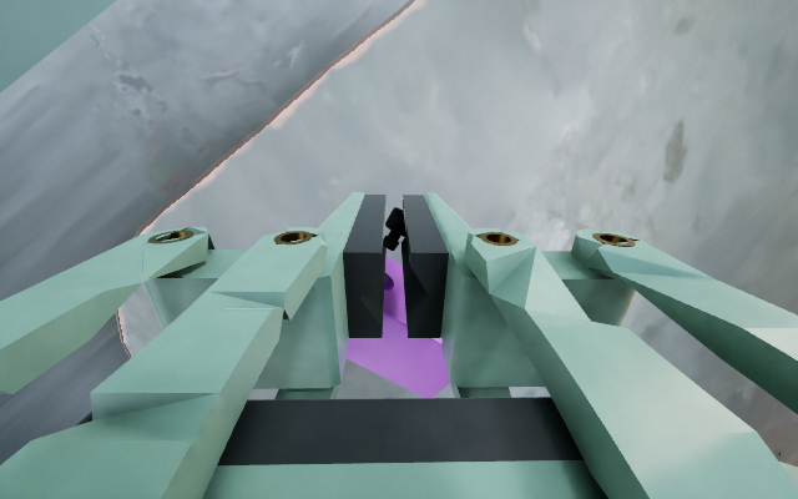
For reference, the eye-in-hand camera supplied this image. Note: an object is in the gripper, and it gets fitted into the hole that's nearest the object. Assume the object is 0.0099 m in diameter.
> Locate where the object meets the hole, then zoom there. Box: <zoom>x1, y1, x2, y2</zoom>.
<zoom>320, 180, 450, 310</zoom>
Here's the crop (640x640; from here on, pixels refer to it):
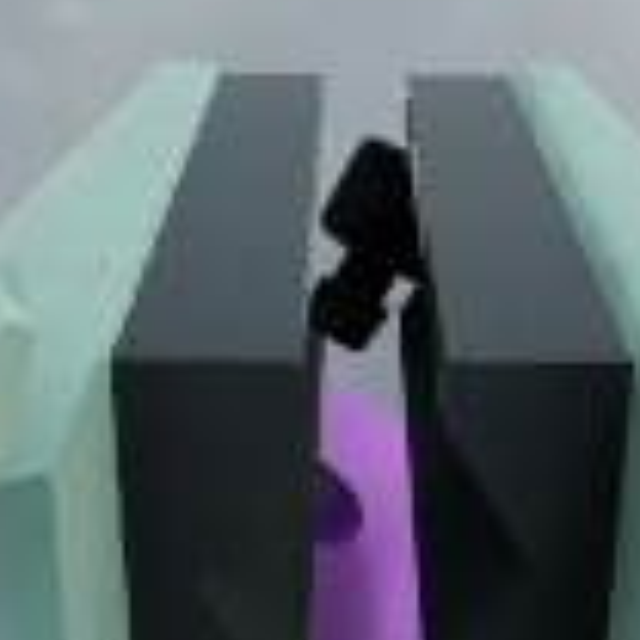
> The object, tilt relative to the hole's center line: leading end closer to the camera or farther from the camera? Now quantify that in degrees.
23 degrees closer
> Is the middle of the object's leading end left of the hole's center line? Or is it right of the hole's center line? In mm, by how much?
5 mm left
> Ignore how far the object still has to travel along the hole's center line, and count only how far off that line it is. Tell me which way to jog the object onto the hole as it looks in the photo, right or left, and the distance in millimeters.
Right, 5 millimeters
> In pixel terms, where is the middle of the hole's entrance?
(303, 492)
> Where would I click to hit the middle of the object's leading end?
(331, 338)
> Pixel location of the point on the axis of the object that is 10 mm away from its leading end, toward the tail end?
(397, 216)
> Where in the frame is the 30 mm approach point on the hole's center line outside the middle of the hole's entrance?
(517, 188)
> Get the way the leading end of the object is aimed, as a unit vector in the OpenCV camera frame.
[-0.48, 0.87, 0.08]
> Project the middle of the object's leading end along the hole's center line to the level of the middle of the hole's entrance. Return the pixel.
(251, 458)
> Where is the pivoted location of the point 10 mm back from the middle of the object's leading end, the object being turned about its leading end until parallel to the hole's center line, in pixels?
(401, 232)
